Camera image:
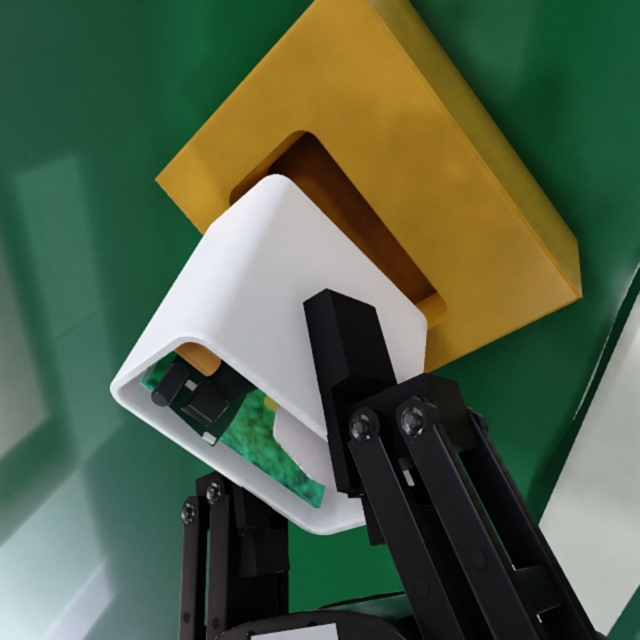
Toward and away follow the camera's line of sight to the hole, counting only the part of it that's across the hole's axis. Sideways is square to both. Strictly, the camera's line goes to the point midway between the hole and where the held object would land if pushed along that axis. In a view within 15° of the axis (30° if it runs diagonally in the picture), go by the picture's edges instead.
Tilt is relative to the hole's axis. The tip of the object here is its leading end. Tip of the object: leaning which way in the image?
Left

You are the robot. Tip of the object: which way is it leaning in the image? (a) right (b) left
b

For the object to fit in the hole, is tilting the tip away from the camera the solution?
Yes

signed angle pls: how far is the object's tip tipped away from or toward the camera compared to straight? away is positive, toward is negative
-5°

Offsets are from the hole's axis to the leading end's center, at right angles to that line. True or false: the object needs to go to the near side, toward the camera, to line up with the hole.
True

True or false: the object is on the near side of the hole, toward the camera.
False
